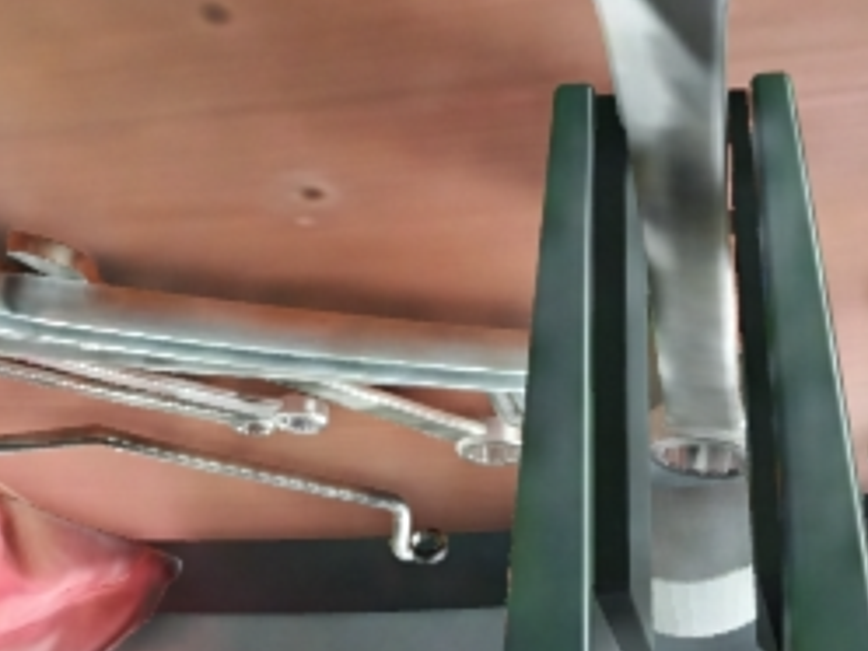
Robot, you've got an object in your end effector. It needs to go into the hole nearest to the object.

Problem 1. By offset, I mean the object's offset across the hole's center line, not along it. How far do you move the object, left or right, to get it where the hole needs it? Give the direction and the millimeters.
4.0 mm left
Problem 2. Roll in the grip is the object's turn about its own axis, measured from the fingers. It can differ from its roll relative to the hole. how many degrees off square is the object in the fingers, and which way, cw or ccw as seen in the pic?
9° cw
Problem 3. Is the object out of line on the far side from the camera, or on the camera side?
On the camera side, 2.6 mm.
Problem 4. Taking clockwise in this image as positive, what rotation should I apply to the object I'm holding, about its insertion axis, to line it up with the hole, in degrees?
-12°
